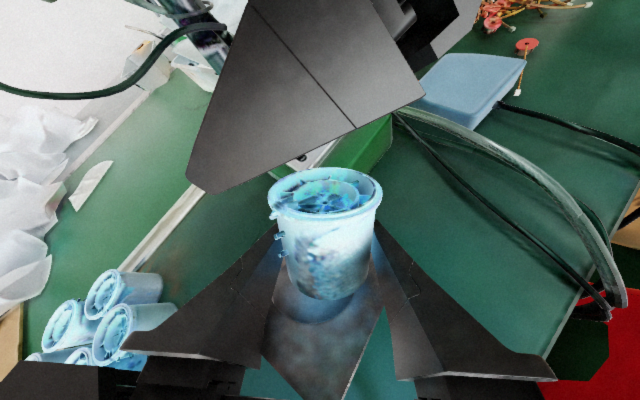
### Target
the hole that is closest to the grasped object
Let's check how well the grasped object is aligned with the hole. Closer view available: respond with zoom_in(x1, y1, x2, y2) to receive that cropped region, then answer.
zoom_in(200, 110, 430, 340)
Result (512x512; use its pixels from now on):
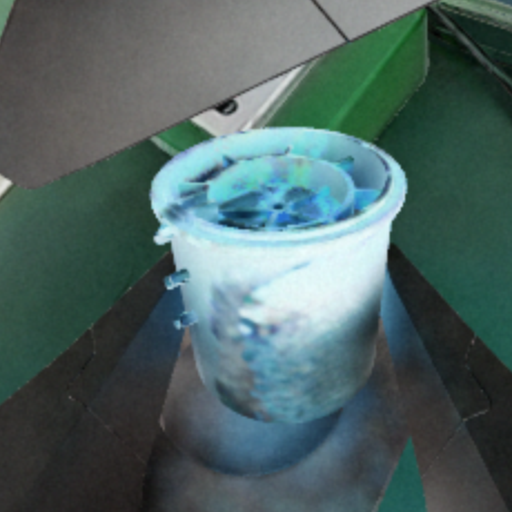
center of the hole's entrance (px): [250, 365]
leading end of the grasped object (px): [284, 340]
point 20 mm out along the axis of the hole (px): [246, 327]
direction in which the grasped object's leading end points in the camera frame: [0.05, 0.86, 0.52]
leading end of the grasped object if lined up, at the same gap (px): [249, 355]
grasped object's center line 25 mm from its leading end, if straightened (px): [284, 286]
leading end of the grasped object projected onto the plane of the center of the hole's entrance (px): [283, 349]
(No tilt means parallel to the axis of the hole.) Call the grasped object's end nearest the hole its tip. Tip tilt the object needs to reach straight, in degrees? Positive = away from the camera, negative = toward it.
+11°
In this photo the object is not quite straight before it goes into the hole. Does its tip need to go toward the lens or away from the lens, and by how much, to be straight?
Away from the lens, 11°
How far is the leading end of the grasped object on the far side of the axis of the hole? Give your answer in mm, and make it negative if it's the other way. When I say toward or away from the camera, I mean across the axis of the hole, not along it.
4.4
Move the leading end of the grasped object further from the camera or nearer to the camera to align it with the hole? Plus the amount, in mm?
4.4 mm nearer
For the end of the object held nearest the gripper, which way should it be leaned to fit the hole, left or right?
right
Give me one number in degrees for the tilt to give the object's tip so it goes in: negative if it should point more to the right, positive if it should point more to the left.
+2°
